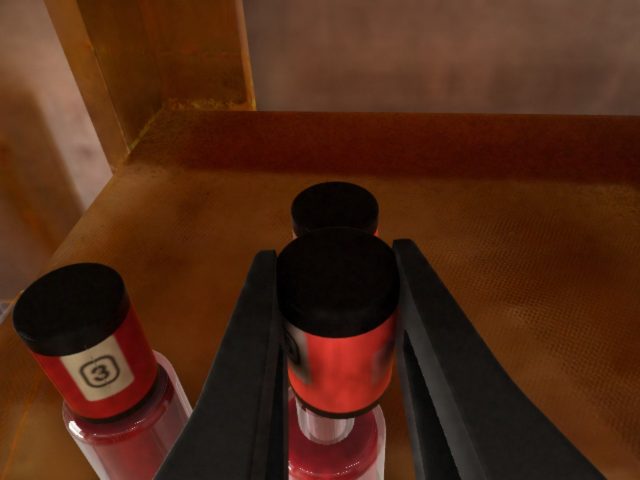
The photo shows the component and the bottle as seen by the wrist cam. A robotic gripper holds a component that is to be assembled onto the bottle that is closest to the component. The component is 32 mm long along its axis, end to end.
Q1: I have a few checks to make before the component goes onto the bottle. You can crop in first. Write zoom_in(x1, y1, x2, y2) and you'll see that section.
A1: zoom_in(190, 180, 470, 460)
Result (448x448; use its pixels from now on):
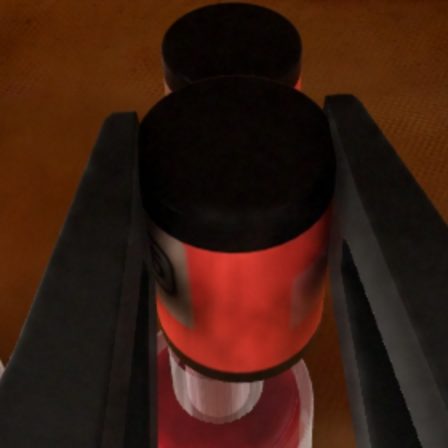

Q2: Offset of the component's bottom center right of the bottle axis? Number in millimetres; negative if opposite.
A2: 3

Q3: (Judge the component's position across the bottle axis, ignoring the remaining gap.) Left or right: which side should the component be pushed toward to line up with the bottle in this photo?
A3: left

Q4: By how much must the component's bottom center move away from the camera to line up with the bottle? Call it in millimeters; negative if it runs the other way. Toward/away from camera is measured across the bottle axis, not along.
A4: -2

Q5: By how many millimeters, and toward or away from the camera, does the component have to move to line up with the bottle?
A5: 2 mm toward the camera.

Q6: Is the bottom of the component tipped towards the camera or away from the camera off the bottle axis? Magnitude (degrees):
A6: 1 degree away

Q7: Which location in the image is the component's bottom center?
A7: (239, 306)

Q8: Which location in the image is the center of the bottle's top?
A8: (215, 335)

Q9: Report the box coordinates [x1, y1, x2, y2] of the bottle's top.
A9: [167, 294, 264, 381]

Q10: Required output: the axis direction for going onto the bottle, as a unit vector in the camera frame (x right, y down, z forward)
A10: [0.04, 0.76, 0.65]

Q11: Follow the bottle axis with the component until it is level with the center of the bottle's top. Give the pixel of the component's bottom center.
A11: (240, 325)

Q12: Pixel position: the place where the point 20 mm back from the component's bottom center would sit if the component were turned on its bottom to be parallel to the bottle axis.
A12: (238, 207)
